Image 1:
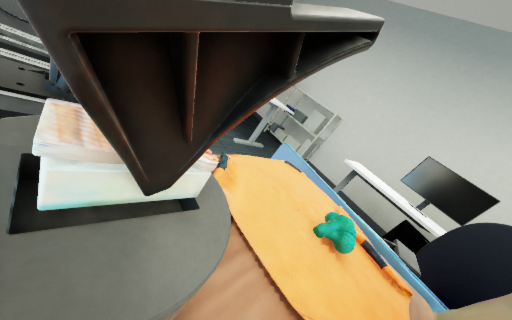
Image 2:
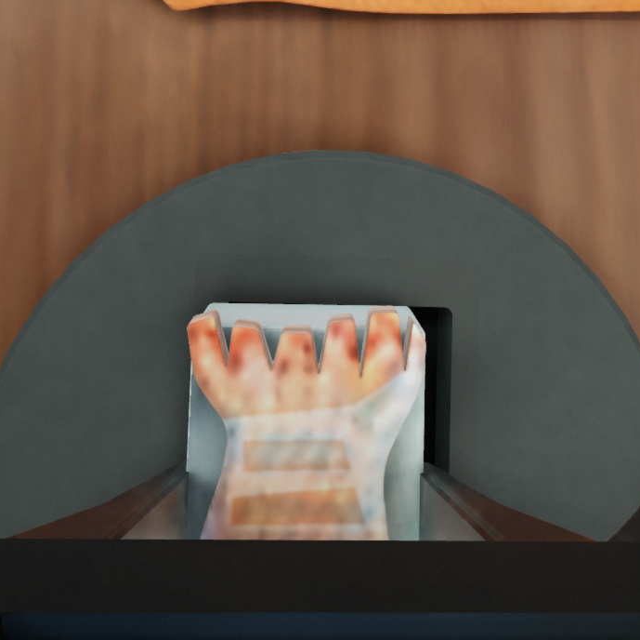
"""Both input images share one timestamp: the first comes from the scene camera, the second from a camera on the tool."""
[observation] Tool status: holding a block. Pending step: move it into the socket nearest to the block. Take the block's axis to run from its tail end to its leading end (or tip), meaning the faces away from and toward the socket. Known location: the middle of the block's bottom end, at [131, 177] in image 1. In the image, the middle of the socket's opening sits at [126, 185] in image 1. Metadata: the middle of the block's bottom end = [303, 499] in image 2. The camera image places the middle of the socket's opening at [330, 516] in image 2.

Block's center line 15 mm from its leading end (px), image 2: [303, 536]
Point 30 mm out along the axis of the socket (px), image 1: [144, 141]
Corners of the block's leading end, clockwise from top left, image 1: [41, 150], [178, 161], [197, 197], [36, 212]

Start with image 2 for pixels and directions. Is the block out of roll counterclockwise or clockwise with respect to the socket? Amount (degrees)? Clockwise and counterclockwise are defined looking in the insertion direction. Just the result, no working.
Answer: Counterclockwise, 0.6°

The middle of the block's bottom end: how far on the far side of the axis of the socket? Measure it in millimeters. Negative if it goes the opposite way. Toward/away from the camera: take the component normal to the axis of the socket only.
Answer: -3.5

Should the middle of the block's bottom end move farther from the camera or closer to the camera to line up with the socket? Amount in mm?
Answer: Farther, 3.5 mm
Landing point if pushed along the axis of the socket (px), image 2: [303, 497]

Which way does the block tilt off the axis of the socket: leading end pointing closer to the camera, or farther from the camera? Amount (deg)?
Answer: 0.0°

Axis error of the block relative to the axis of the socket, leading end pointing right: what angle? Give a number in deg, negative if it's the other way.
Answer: +0.4
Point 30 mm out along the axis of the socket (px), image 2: [336, 600]
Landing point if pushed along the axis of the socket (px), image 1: [131, 179]
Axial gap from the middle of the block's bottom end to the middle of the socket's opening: 1.2 mm
